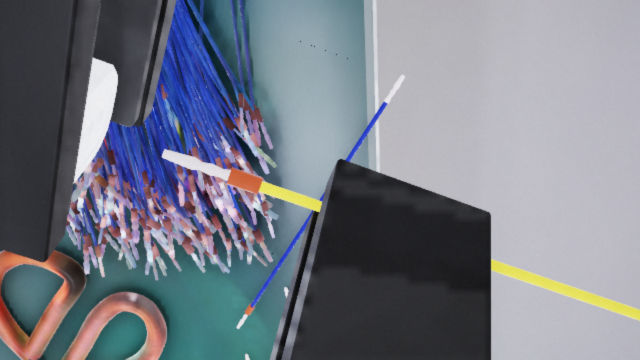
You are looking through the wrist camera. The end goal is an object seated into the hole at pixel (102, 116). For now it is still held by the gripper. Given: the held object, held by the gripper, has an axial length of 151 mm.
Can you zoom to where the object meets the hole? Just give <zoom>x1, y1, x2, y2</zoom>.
<zoom>10, 0, 330, 320</zoom>
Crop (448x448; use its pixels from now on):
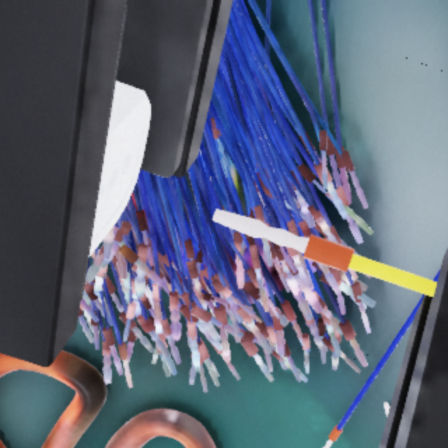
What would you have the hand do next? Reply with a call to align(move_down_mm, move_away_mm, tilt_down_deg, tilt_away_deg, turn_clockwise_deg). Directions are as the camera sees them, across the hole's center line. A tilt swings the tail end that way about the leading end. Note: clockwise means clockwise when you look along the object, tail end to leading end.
align(-2.6, 3.1, 1, -1, 0)
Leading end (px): [214, 214]
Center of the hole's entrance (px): [128, 162]
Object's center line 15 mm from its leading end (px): [330, 253]
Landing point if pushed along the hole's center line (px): [116, 180]
